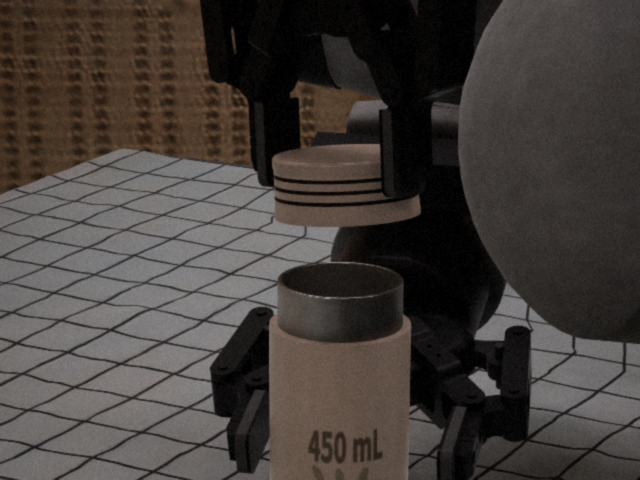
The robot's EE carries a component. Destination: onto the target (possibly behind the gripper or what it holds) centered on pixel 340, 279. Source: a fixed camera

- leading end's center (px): (347, 215)
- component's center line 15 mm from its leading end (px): (346, 180)
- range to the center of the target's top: 111.8 cm
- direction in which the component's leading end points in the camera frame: [0.04, 0.99, 0.16]
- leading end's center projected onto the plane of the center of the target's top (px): (347, 282)
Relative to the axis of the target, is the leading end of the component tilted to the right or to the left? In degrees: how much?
3° right
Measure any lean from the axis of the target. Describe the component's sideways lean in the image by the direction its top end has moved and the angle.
Left, 3°
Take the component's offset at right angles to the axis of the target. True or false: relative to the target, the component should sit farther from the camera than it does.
True
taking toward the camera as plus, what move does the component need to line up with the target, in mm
-5 mm
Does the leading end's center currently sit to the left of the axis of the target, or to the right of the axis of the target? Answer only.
right
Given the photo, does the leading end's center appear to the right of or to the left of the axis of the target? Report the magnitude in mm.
3 mm right
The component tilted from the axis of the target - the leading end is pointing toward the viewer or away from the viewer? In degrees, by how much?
7° toward
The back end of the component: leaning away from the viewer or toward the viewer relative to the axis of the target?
away
